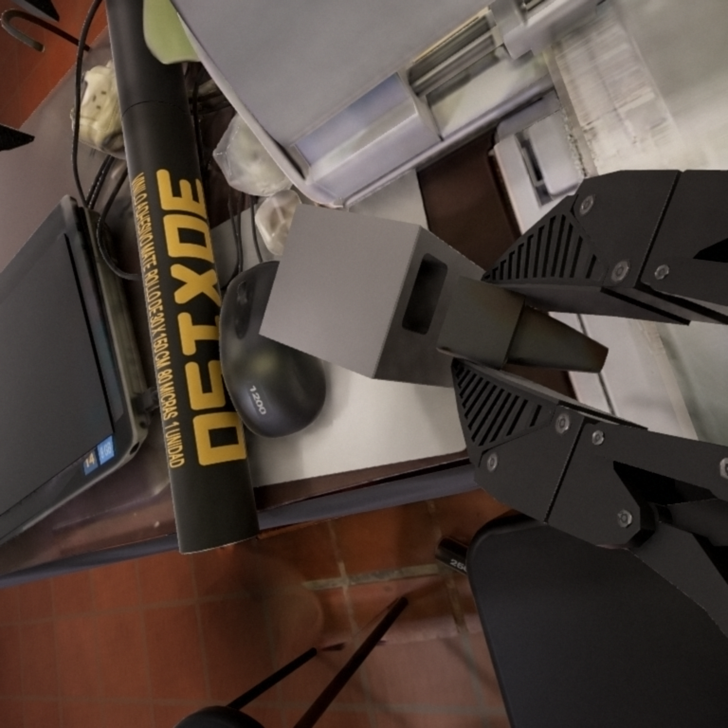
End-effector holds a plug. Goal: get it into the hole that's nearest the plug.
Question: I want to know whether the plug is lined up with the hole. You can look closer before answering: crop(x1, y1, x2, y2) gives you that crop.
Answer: crop(280, 110, 610, 440)
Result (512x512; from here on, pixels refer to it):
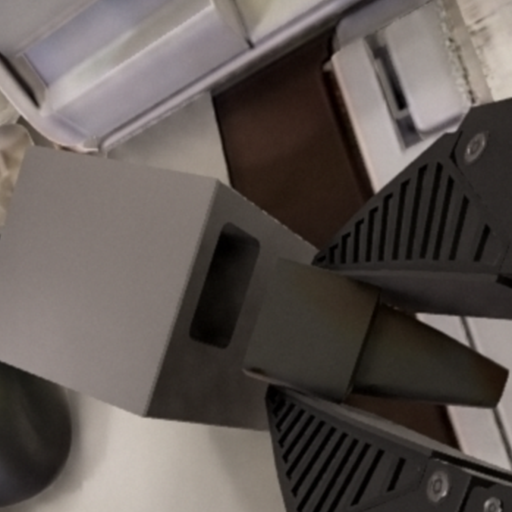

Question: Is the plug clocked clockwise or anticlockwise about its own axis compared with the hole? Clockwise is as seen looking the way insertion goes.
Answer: Clockwise

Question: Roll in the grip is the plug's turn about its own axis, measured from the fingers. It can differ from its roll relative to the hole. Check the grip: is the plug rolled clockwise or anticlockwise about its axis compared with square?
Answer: Clockwise

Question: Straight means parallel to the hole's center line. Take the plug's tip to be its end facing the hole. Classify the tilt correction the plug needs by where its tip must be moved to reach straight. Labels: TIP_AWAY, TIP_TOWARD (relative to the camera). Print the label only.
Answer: TIP_AWAY

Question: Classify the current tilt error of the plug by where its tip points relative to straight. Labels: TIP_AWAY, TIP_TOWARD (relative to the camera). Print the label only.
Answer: TIP_TOWARD

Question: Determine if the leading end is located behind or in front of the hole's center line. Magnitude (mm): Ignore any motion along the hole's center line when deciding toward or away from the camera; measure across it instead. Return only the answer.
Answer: 0.4 mm in front
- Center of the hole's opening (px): [226, 288]

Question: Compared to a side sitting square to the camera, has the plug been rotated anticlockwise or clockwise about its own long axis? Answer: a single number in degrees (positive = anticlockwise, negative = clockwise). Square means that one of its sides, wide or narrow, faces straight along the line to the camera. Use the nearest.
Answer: -8
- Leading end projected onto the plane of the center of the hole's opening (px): [220, 305]
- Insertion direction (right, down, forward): [-0.79, -0.30, 0.54]
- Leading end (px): [262, 318]
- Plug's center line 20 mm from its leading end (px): [355, 345]
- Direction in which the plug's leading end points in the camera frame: [-0.92, -0.31, 0.23]

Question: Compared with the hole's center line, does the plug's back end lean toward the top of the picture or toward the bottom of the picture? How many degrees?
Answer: 1° down
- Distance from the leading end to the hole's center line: 4.0 mm
